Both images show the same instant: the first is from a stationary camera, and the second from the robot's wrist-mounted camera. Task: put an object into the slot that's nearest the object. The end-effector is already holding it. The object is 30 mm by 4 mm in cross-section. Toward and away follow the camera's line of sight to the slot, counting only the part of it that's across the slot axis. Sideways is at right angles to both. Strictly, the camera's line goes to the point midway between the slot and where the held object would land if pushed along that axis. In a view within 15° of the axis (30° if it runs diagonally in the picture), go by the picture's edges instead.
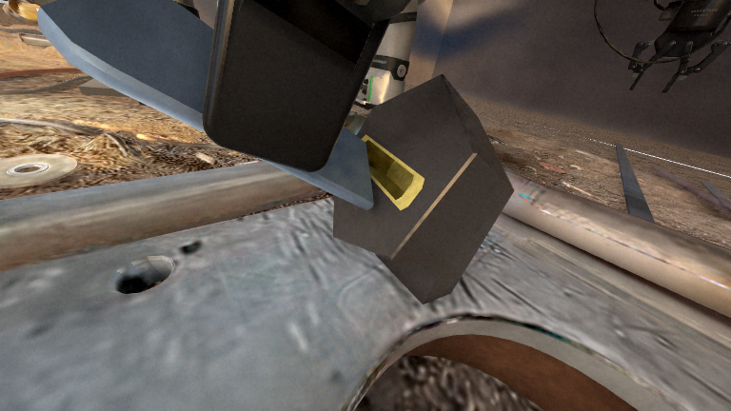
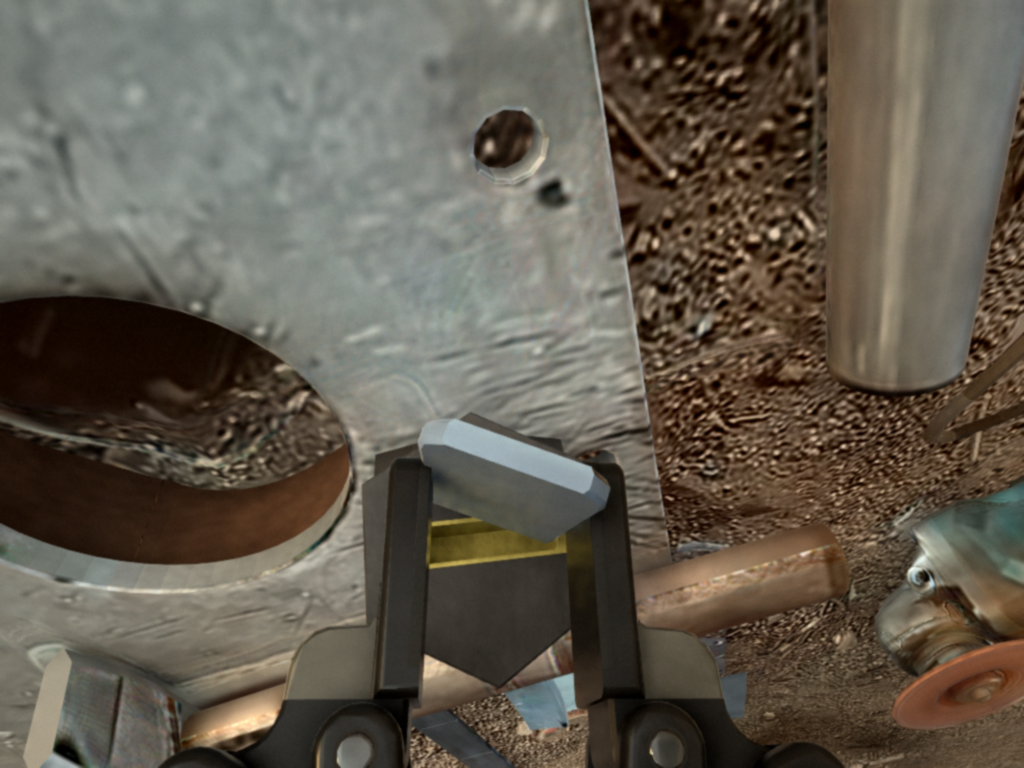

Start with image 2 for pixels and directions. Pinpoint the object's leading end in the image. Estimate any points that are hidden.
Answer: [492, 514]
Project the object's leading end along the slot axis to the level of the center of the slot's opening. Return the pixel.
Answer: [491, 516]
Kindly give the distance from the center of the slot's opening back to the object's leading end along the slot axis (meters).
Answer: 0.002 m
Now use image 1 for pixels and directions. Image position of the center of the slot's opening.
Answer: [379, 165]
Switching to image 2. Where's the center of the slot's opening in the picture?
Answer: [484, 539]
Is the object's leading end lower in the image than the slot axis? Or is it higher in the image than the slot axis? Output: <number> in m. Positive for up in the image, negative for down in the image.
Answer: 0.005
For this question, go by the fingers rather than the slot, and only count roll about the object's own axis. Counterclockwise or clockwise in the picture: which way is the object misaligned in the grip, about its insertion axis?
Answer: clockwise
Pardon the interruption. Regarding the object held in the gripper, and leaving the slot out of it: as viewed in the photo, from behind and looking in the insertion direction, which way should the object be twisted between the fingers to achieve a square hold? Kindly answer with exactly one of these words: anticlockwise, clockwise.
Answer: anticlockwise
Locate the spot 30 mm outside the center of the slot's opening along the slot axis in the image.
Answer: [491, 513]
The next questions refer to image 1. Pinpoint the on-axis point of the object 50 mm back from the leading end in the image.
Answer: [187, 61]
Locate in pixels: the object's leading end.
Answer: [365, 172]
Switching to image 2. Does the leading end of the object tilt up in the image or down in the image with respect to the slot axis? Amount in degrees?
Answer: Up, 4 degrees
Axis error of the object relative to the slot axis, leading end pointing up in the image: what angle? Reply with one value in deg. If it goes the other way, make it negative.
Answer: 4
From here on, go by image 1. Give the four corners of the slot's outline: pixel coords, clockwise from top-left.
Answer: [367, 138], [416, 177], [397, 202], [355, 157]
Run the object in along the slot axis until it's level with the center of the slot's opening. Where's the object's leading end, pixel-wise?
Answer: [368, 174]
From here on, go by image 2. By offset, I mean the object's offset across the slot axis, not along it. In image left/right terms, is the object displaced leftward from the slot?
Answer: No
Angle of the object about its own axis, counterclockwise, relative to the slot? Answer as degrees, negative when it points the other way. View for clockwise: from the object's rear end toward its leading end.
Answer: -25
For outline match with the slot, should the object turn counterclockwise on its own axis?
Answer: Yes
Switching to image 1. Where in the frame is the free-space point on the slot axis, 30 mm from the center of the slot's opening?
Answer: [293, 114]
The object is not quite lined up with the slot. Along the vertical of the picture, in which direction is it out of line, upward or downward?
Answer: Downward
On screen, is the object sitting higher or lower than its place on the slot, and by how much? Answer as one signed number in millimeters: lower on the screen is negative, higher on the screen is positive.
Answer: -5 mm
